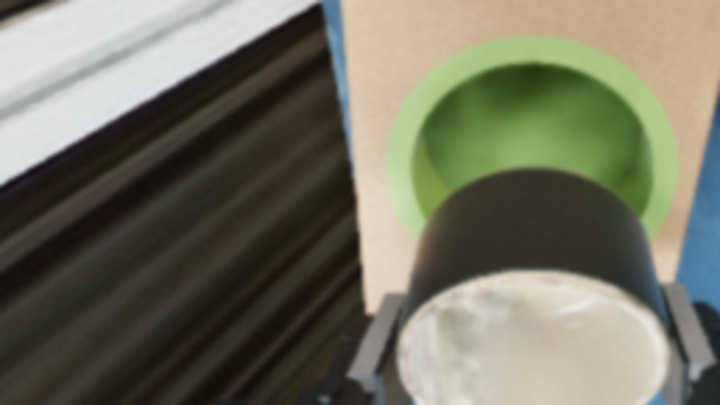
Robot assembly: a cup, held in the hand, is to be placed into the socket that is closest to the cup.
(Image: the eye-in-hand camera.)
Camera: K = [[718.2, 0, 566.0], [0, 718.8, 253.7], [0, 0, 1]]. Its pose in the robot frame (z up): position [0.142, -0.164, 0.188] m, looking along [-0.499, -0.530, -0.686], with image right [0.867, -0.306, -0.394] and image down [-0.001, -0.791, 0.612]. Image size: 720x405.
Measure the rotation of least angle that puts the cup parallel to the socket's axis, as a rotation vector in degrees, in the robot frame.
[-7, 3, 4]

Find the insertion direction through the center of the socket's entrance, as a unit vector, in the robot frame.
[-0.44, 0.04, -0.90]

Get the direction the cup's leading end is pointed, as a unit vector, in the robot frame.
[-0.38, 0.18, -0.90]

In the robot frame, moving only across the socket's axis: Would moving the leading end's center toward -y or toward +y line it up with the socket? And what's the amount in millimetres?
12.3 mm +y

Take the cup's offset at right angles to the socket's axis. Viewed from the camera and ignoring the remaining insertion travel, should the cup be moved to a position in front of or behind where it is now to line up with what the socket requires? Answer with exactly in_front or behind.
in_front

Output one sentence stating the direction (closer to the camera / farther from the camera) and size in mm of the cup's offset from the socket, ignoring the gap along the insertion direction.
The cup is 13.0 mm farther from the camera.

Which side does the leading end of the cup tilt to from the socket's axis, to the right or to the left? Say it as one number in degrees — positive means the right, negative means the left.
0

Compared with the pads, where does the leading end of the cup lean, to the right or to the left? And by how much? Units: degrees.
0°

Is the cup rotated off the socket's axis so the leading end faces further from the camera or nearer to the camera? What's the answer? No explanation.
nearer

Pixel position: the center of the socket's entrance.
[533, 179]

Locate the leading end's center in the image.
[534, 237]

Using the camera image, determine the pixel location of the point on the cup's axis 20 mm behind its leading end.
[534, 295]

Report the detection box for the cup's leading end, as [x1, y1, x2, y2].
[437, 161, 629, 301]

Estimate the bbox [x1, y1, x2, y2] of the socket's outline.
[411, 62, 653, 276]

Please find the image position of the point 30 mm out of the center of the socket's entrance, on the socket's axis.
[533, 248]

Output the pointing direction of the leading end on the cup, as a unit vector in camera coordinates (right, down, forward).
[-0.03, -0.70, 0.71]

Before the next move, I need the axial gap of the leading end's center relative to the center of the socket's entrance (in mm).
6.9

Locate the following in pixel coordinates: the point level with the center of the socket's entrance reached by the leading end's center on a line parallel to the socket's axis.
[534, 222]

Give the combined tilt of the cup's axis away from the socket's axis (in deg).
9
